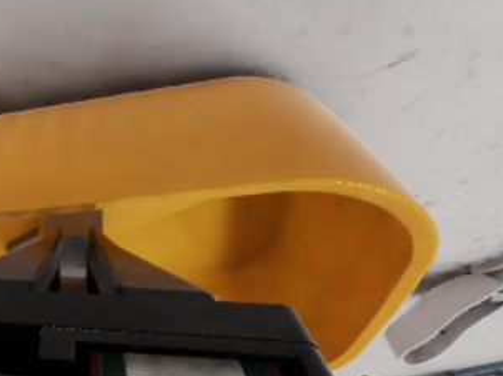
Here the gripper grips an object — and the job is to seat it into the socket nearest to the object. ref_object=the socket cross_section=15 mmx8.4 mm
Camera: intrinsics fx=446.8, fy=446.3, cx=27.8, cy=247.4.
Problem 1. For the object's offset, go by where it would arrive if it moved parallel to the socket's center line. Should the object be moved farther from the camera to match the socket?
Yes

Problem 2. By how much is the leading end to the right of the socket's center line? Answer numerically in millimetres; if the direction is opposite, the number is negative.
2.2
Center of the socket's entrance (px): [68, 291]
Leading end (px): [73, 270]
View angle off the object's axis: 32.4°
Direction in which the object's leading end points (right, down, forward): [0.05, 0.58, 0.82]
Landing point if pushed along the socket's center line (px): [73, 297]
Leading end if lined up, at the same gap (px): [68, 264]
